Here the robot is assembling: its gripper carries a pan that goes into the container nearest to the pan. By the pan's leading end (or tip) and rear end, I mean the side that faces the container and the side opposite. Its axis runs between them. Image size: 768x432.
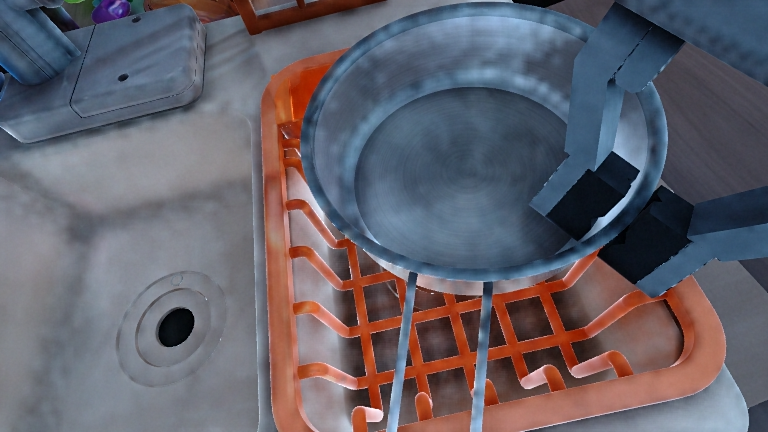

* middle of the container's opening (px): [433, 178]
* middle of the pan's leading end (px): [467, 172]
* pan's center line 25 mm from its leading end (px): [469, 122]
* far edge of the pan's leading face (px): [464, 80]
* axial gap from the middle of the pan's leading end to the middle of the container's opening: 3.0 mm
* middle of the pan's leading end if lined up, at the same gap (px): [433, 173]
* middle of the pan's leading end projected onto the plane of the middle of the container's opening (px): [466, 177]
